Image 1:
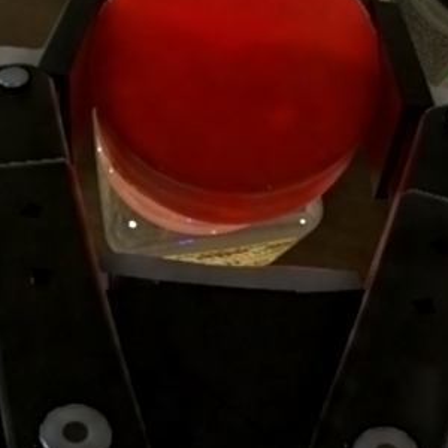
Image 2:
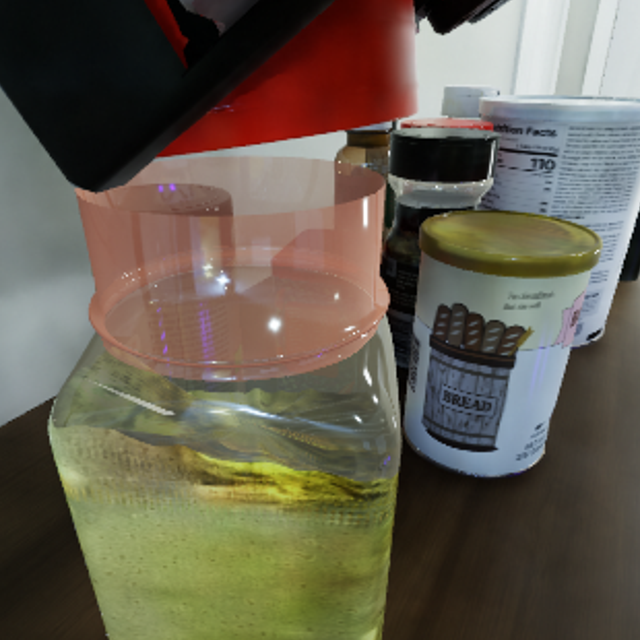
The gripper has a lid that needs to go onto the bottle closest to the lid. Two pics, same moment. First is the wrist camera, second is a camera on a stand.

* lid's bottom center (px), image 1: (230, 97)
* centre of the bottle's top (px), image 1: (203, 126)
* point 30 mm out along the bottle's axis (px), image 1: (205, 84)
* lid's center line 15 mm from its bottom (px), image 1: (236, 61)
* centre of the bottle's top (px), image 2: (242, 286)
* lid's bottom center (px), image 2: (247, 136)
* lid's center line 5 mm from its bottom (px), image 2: (242, 102)
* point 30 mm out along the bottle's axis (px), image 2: (229, 100)
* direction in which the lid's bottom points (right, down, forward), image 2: [0.13, 0.90, 0.43]
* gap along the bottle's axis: 24.4 mm
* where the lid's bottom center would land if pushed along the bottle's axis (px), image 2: (255, 276)
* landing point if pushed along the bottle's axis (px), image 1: (225, 130)
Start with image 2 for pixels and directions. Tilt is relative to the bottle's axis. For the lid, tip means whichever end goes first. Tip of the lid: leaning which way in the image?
Right
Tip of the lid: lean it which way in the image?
Left
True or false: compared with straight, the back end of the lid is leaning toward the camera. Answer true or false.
false
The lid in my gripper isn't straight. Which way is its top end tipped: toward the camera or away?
Away from the camera.
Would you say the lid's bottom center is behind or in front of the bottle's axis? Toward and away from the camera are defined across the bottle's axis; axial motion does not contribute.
behind
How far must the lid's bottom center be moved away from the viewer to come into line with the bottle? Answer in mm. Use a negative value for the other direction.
-4.7
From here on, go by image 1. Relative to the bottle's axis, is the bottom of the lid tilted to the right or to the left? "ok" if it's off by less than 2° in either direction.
ok
